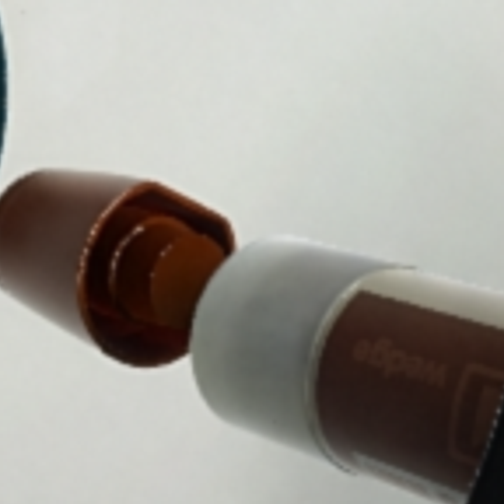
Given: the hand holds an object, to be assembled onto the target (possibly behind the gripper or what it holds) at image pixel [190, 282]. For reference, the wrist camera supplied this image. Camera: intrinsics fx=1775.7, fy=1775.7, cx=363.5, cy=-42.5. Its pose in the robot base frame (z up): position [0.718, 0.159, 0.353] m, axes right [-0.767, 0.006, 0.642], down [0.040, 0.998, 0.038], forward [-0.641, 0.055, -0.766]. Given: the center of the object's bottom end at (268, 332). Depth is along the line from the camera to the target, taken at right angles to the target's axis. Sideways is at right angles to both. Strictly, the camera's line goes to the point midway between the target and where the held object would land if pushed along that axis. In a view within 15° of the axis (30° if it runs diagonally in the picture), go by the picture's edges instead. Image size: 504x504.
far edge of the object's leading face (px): (337, 354)
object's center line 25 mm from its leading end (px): (459, 393)
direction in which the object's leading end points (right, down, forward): [-0.65, -0.04, 0.76]
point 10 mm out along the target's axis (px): (252, 302)
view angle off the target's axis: 36.4 degrees
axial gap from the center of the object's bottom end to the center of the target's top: 11.5 mm
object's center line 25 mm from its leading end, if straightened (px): (455, 394)
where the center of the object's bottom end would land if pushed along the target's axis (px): (196, 308)
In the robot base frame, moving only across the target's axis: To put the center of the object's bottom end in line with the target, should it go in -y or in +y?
-y
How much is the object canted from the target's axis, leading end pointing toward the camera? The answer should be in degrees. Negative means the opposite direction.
+0.8
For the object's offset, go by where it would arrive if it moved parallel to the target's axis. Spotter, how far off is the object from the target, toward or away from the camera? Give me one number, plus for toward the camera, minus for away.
-1.7 mm
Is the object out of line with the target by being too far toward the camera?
No
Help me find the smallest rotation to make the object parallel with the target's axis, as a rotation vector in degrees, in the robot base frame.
[0, 1, 0]
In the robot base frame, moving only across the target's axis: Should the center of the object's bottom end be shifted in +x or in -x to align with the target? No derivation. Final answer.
+x
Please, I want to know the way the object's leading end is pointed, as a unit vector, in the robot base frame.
[0.01, 0.00, -1.00]
